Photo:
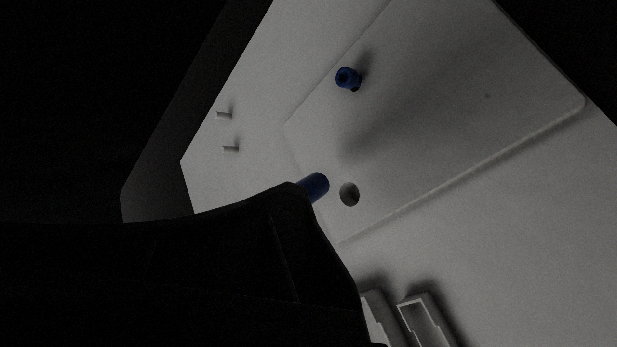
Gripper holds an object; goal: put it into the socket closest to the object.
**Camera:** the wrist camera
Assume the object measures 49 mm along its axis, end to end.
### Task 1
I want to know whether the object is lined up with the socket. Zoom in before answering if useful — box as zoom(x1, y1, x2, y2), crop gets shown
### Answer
zoom(290, 120, 390, 220)
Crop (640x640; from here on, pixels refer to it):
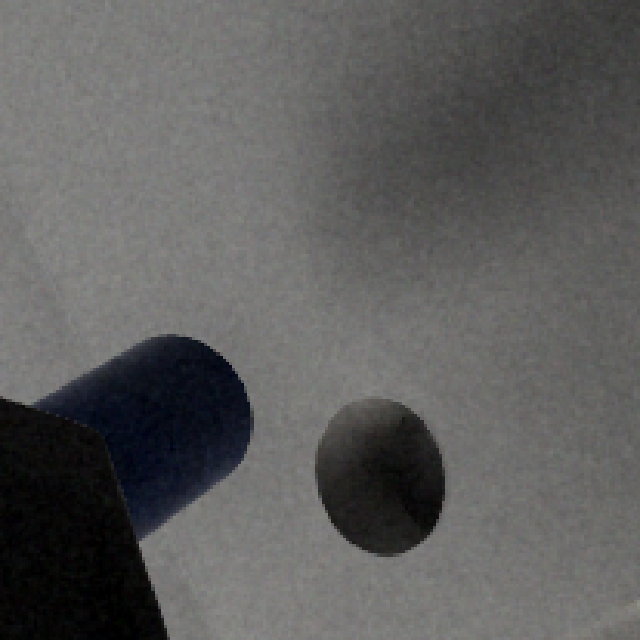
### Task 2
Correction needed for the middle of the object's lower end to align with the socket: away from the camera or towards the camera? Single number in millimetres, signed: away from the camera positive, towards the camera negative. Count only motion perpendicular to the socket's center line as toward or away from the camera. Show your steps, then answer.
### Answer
Leading end at (182, 409), socket at (377, 476)
Gap along the axis ≈ 25.4 mm
Pushed straight in, it lands at (341, 393)
Its miss has a component of 24.1 px away from the camera
Scale that way ≈ 7.54 px/mm
Offset = 24.1 / 7.54 = 3.2 mm
Final answer: -3.2
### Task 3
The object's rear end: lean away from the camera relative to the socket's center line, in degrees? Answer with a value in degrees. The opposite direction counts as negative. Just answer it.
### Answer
-10
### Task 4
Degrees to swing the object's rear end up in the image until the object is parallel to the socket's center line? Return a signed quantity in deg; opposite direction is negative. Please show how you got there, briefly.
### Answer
Leading end at (182, 409)
10 mm back along its center line: (130, 443)
If it were straight, that would be at (110, 417)
The difference has a component of 29.0 px down in the image
At about 10.76 px/mm, that's 29.0 / 10.76 = 2.7 mm
Its rear end leans asin(2.7 / 10) = 16° that way, so its leading end points up in the image
Final answer: 16
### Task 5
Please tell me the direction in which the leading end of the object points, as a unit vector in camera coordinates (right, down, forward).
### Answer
[0.51, -0.28, 0.81]
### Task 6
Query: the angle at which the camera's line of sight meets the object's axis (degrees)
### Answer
35°
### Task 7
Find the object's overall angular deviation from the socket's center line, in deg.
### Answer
19°
